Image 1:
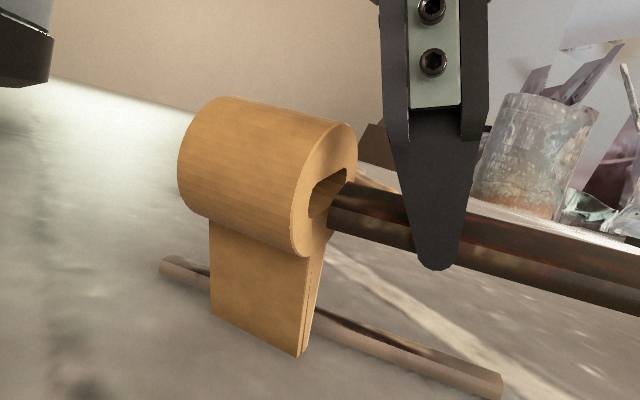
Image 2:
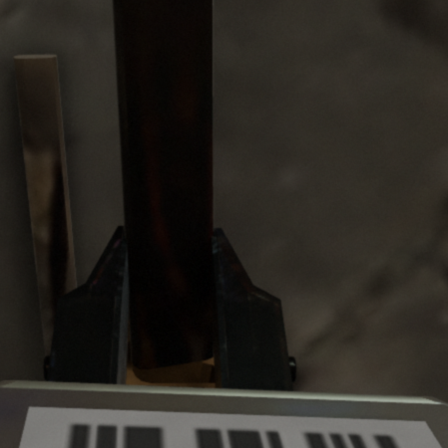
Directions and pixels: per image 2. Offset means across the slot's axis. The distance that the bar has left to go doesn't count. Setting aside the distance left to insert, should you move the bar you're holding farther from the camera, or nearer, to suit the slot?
Nearer

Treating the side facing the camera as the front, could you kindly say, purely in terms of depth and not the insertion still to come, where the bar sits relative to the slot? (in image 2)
Behind it

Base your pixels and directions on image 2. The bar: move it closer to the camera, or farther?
Closer

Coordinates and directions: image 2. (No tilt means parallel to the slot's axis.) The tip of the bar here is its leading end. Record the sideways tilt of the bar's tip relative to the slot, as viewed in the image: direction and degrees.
Right, 10°

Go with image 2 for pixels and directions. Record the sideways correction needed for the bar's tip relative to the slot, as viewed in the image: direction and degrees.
Left, 10°

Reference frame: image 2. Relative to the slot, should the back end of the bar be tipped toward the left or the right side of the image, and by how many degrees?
Toward the right side, 10 degrees

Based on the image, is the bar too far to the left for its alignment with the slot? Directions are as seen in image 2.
Yes

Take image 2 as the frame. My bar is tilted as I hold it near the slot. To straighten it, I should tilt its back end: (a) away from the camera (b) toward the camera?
a

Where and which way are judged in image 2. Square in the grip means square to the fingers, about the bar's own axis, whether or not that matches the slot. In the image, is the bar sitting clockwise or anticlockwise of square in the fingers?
anticlockwise
